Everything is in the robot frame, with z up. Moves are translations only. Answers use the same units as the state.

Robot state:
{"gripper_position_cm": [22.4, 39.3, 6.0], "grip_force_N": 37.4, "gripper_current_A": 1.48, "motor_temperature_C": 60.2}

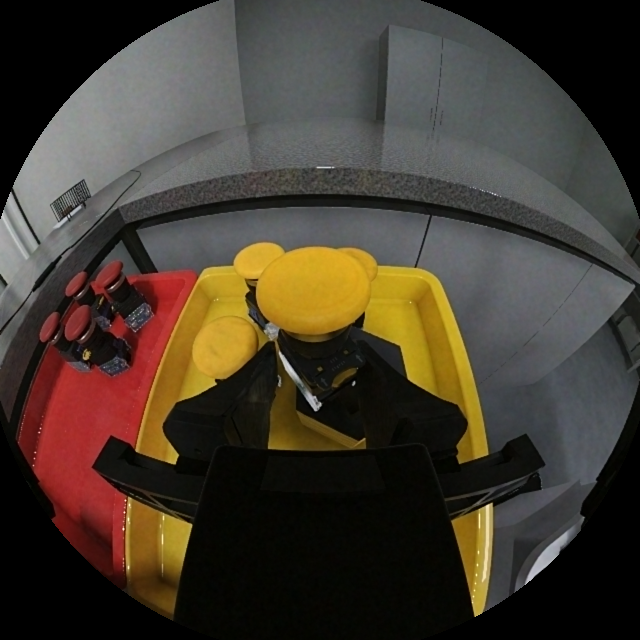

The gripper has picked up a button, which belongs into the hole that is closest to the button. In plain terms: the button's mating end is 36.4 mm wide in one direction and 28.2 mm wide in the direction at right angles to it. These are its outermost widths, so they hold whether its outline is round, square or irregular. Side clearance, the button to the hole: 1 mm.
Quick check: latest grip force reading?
37.4 N

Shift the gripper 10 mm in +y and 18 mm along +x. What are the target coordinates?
[24.2, 40.3, 6.0]
